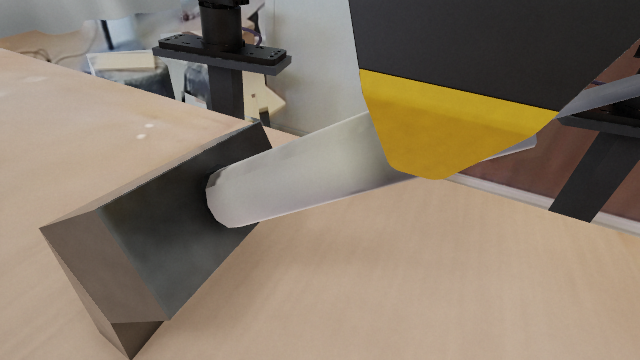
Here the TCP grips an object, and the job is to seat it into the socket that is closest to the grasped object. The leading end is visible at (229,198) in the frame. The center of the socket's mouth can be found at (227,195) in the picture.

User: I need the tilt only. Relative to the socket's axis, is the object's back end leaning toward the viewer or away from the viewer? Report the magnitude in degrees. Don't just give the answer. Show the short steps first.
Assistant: If it were straight, the object would be seen about 48° from end-on
It's seen about 47° from end-on
Its back end leans 48 - 47 = 1° toward the viewer, so its leading end points away from the viewer
Final answer: 1° toward
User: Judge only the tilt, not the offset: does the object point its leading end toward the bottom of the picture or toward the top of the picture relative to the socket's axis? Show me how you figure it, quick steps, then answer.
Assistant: Leading end at (229,198)
50 mm back along its center line: (326,166)
If it were straight, that would be at (328,171)
The difference has a component of 5.6 px toward the top of the picture
At about 2.69 px/mm, that's 5.6 / 2.69 = 2.1 mm
Its back end leans asin(2.1 / 50) = 2° that way, so its leading end points toward the bottom of the picture
Final answer: down
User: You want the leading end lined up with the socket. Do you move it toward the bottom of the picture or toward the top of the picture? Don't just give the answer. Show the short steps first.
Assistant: Leading end at (229,198), socket at (227,195)
Gap along the axis ≈ 0.7 mm
Pushed straight in, it lands at (228,198)
Its miss has a component of 3.5 px toward the bottom of the picture
Scale that way ≈ 2.26 px/mm
Offset = 3.5 / 2.26 = 1.5 mm
Final answer: up
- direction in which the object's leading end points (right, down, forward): [-0.85, 0.26, 0.46]
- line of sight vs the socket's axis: 47°
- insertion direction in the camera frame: [-0.87, 0.22, 0.44]
